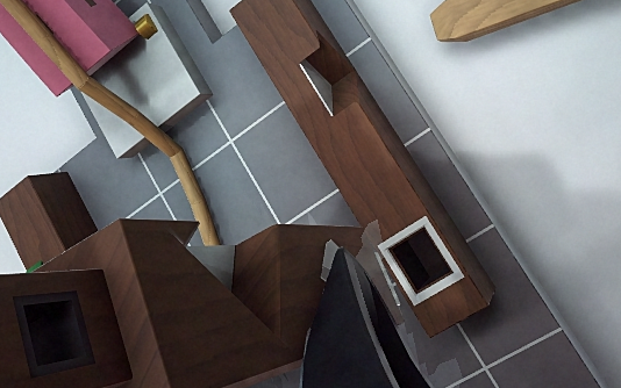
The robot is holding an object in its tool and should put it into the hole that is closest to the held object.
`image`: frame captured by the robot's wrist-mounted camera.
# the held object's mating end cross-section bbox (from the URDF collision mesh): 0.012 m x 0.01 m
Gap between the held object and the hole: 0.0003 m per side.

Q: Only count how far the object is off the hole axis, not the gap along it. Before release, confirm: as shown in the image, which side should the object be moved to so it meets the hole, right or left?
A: Right

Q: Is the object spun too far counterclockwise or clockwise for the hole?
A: Clockwise

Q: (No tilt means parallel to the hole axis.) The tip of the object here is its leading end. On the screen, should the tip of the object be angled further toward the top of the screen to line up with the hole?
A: Yes

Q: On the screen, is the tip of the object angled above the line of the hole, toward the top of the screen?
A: No

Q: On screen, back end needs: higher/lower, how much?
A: Lower, 9°

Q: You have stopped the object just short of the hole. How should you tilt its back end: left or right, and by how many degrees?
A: Right, 5°

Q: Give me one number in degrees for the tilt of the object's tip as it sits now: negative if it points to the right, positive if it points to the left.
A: -5°
